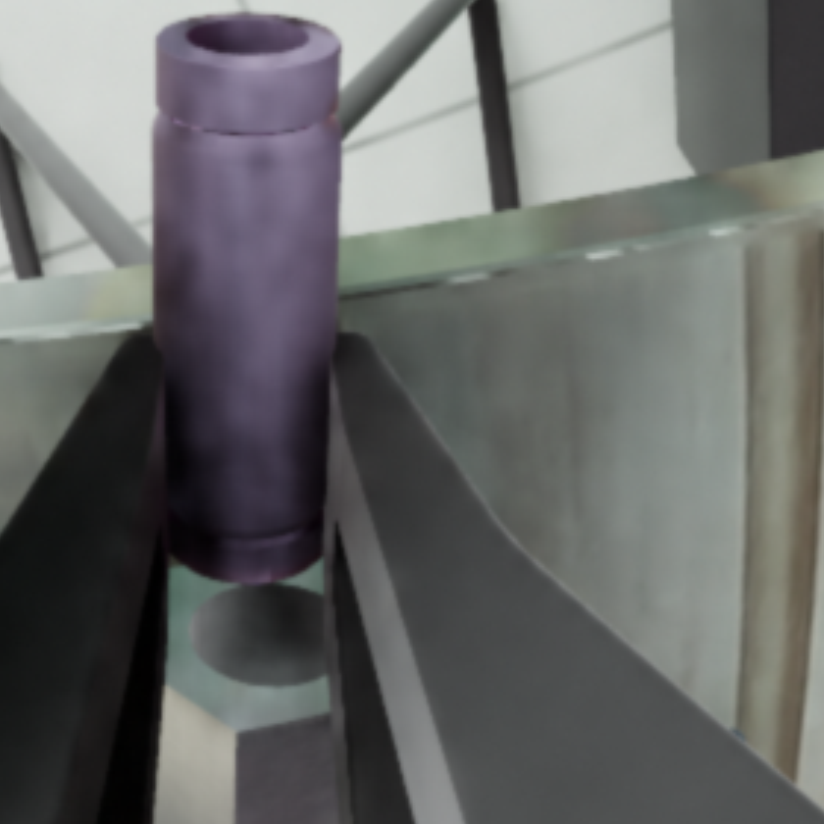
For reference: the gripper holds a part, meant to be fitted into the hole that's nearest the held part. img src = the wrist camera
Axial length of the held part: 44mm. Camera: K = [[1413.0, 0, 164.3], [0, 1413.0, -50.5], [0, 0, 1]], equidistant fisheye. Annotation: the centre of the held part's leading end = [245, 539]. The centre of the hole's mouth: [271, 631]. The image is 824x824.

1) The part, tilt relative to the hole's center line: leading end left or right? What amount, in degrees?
0°
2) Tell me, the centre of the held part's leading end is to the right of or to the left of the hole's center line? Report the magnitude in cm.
left, 0.24 cm
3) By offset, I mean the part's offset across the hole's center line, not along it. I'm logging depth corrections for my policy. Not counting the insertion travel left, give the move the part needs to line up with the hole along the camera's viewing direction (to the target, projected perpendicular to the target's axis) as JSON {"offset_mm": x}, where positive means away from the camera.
{"offset_mm": 5.0}
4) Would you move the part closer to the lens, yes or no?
No
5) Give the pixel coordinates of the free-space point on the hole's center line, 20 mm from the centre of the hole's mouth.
[277, 459]
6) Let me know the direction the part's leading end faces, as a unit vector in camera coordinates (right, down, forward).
[0.02, 0.97, 0.25]
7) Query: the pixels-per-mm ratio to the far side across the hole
7.2
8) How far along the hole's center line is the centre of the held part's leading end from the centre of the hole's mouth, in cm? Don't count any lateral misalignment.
1.53 cm
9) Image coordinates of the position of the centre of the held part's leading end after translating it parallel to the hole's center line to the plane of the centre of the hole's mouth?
[243, 668]
